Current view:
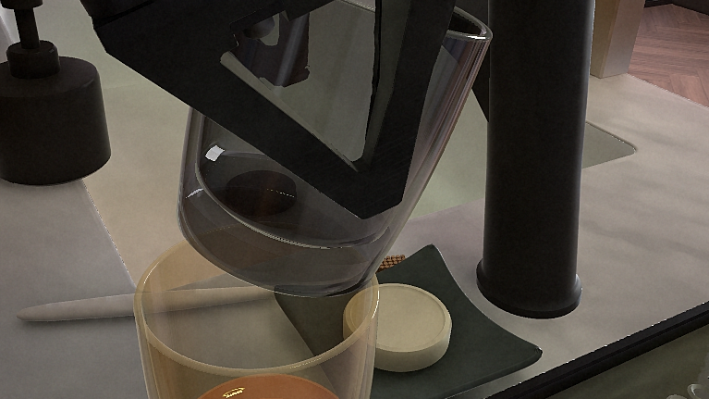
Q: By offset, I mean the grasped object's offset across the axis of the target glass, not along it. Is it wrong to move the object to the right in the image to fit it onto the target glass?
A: Yes
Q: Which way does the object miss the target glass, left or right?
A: right
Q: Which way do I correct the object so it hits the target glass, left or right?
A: left
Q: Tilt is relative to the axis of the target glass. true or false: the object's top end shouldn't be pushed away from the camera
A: true
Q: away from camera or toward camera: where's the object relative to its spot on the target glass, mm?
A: away from camera, 10.4 mm
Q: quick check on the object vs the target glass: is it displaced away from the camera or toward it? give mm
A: away from the camera, 10.4 mm
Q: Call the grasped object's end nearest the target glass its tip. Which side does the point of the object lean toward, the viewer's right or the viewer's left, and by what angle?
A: The viewer's left, 18°
